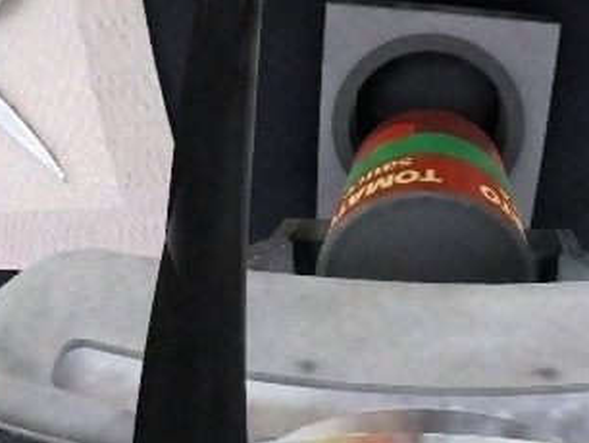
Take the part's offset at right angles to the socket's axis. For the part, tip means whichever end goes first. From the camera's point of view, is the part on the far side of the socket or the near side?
The far side
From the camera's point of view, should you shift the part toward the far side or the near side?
The near side
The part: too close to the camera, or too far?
Too far
